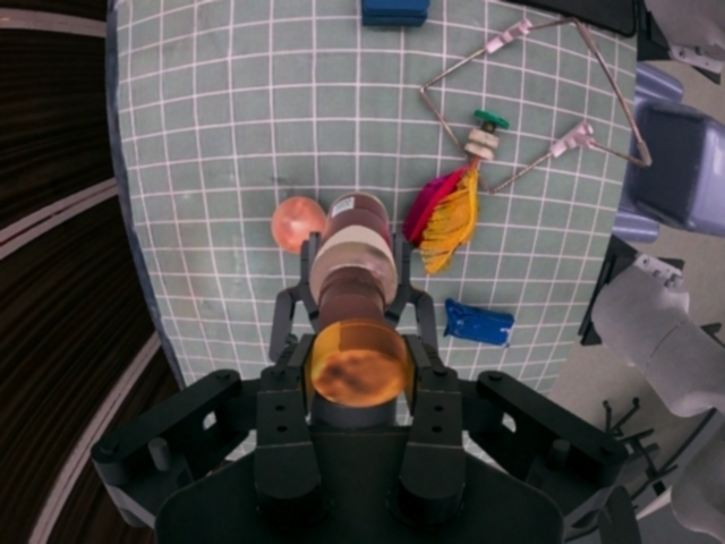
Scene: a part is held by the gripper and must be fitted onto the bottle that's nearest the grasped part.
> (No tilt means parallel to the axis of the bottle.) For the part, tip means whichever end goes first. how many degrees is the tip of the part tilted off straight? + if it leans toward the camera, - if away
+6.9°
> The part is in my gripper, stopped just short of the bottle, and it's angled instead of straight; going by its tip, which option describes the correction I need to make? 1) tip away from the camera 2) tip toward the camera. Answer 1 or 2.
1
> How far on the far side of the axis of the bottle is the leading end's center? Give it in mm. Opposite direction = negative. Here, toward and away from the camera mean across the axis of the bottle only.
-8.3
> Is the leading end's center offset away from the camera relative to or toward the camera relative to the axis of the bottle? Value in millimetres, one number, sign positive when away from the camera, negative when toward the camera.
-8.3
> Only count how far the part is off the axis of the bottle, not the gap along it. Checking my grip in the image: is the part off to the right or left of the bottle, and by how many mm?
Right, 4.6 mm
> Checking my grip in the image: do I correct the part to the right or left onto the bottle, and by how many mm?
Left, 4.6 mm
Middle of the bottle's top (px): (350, 322)
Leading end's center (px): (359, 351)
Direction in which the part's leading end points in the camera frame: [-0.01, -0.56, 0.83]
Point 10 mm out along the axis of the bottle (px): (350, 334)
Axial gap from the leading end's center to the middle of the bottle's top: 32.8 mm
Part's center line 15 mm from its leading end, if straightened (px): (359, 376)
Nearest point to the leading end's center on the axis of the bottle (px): (348, 365)
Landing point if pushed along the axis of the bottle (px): (360, 309)
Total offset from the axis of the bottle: 9.5 mm
